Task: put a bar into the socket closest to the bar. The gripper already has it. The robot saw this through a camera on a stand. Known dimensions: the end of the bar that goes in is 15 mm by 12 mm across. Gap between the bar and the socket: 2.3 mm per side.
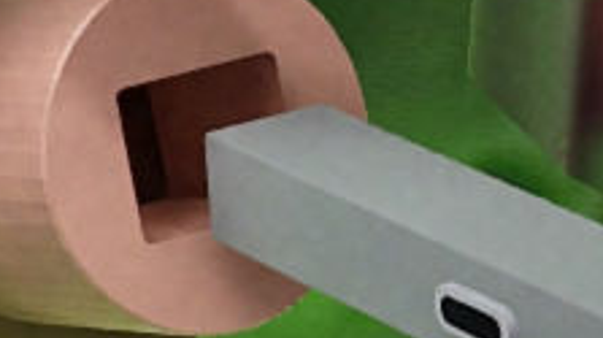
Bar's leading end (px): (266, 170)
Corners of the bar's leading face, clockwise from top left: (201, 131), (324, 100), (331, 208), (209, 240)
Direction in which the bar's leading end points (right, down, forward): [-0.47, -0.23, 0.85]
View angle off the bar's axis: 35°
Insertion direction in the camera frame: [-0.46, -0.01, 0.89]
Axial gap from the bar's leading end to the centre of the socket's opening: 2.2 mm
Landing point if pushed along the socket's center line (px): (256, 170)
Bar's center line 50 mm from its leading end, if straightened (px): (529, 179)
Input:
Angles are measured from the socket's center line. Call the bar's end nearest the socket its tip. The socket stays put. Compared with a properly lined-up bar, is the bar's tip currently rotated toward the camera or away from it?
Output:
The tip is rotated 2° toward the camera.
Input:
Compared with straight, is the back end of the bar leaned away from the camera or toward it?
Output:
Away from the camera
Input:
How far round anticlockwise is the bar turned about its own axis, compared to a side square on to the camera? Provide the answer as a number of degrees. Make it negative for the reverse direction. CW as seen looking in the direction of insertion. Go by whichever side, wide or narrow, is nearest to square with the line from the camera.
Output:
34
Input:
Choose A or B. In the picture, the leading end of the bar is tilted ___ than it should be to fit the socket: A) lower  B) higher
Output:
B
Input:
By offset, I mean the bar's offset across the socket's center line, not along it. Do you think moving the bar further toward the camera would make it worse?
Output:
No
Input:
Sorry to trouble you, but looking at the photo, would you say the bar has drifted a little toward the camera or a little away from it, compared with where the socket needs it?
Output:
away
